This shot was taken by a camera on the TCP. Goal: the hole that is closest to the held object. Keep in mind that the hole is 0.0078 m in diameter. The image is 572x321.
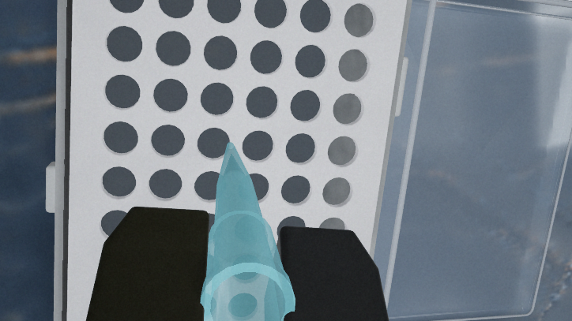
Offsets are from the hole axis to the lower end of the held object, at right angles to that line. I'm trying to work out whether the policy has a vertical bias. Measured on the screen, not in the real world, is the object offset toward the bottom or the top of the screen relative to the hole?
Top
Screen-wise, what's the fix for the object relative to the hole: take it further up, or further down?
Take it further down on the screen.
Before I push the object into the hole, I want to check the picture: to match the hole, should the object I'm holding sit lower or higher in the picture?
lower
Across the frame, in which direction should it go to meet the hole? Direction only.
left
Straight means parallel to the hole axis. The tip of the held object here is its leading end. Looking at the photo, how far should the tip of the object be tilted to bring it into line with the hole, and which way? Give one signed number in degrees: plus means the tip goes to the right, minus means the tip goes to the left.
-5°
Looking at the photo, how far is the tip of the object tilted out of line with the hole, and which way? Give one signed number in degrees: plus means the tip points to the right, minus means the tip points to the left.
5°
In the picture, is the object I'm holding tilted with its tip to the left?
No
